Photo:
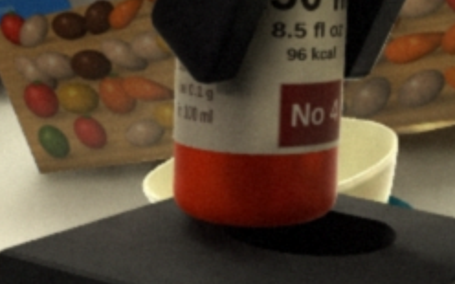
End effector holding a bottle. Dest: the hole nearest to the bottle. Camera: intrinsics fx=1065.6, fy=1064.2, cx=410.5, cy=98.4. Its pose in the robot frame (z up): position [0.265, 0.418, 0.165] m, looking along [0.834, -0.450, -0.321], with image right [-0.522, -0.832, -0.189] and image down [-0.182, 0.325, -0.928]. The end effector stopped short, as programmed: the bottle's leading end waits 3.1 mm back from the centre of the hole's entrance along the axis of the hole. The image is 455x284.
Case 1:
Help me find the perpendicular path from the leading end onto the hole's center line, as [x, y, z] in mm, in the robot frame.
[-4.3, -9.8, -3.5]
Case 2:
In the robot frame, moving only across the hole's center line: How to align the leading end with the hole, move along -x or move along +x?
-x
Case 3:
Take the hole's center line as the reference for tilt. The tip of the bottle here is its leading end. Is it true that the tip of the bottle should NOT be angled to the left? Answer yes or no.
no
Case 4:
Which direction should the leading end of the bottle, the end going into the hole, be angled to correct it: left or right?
left
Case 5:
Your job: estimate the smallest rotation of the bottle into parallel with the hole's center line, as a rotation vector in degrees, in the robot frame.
[2, -2, -1]
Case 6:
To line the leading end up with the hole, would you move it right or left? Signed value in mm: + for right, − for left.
11.2
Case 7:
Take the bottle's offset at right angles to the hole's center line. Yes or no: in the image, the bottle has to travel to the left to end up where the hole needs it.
No
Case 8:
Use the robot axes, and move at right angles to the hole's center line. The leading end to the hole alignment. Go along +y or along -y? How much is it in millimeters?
-y, 9.8 mm
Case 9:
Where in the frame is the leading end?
[255, 210]
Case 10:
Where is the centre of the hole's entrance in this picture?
[309, 228]
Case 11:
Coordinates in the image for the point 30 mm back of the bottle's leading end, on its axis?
[260, 63]
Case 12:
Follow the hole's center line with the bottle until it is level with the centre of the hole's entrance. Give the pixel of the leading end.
[254, 225]
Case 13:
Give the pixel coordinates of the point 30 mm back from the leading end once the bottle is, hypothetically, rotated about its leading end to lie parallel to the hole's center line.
[266, 63]
